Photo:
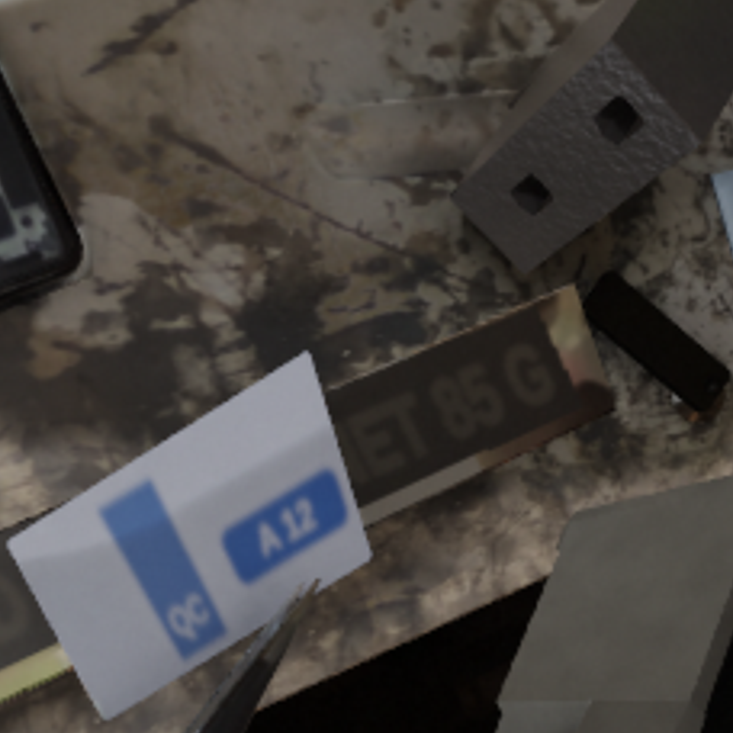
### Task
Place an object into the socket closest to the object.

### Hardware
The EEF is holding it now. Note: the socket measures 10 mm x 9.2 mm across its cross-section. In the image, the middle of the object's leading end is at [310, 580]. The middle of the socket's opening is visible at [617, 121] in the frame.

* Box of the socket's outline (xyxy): [593, 95, 643, 145]
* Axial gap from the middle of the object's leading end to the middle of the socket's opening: 140.5 mm
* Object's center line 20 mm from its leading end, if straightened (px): [252, 669]
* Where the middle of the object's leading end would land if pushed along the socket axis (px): [630, 99]
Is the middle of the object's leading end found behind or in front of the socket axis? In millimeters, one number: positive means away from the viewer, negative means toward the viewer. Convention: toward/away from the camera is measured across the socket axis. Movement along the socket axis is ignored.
-6.2
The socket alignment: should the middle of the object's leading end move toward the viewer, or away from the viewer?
Away
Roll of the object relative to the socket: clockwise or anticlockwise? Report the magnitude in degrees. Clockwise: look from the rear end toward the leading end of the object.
2.0 degrees clockwise
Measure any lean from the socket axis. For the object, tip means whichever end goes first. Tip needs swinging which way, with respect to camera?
Away from the camera.
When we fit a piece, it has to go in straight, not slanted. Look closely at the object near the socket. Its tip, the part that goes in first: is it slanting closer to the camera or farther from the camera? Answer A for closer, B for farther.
A
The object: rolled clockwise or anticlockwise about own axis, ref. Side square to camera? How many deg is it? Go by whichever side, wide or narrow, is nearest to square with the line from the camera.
17.3 degrees clockwise
